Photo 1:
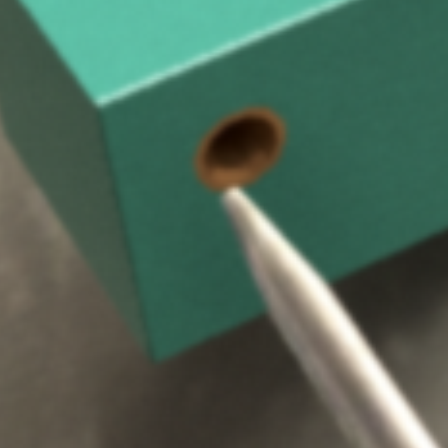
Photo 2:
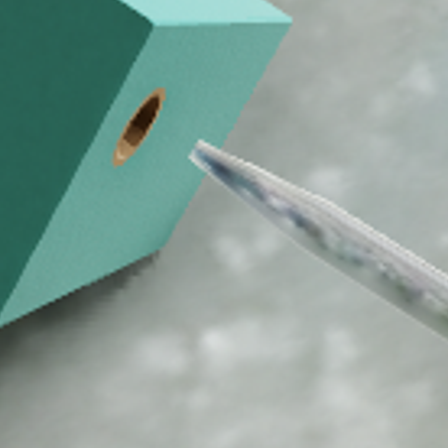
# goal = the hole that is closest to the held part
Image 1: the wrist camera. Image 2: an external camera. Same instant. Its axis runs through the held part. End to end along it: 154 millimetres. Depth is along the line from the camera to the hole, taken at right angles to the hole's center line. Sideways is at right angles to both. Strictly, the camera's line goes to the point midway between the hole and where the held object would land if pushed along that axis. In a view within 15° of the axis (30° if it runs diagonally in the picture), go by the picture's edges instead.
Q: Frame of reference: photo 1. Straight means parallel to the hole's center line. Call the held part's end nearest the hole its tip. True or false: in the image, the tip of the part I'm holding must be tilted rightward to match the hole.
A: False
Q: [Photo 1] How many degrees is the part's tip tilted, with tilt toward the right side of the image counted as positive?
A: 3°
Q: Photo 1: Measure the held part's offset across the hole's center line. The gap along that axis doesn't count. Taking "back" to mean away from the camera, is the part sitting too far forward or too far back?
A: too far forward
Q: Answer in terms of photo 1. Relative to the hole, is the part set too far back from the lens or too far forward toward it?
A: Too far forward toward the lens, 3.6 mm.
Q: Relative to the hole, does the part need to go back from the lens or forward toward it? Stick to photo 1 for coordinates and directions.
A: Back from the lens, 3.6 mm.
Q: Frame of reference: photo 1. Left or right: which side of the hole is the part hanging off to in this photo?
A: left
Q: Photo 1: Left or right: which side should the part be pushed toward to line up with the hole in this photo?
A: right
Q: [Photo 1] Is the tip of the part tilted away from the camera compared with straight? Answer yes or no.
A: yes
